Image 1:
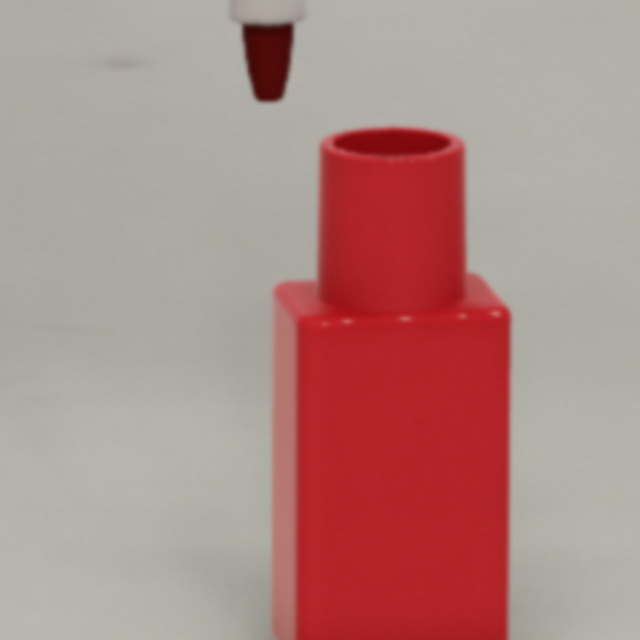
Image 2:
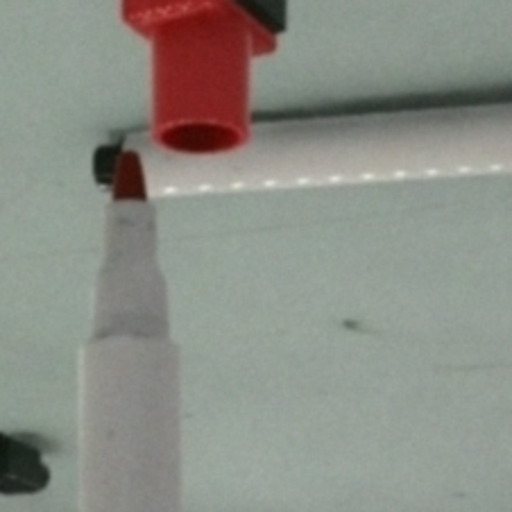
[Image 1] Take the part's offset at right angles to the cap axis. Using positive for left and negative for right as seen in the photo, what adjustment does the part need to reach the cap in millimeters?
-7.7 mm
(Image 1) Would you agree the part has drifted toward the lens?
Yes
